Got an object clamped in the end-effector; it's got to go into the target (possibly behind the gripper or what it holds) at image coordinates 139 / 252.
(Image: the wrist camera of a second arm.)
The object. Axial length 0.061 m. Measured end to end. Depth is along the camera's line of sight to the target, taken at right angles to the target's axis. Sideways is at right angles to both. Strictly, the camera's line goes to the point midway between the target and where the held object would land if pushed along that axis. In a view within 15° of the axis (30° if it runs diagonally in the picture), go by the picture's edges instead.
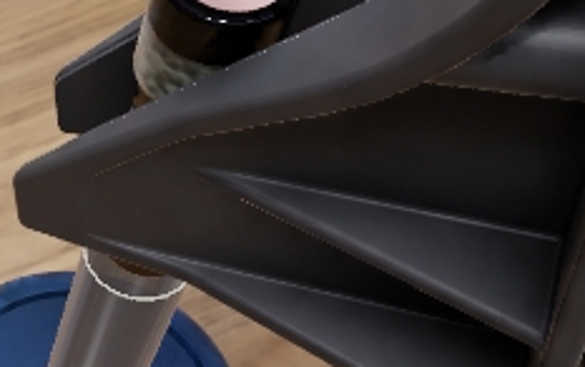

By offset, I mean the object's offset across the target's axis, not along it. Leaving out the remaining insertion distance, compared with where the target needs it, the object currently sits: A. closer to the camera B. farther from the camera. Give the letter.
A
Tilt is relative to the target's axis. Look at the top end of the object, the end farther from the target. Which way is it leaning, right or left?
Left
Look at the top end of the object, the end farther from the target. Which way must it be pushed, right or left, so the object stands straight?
Right
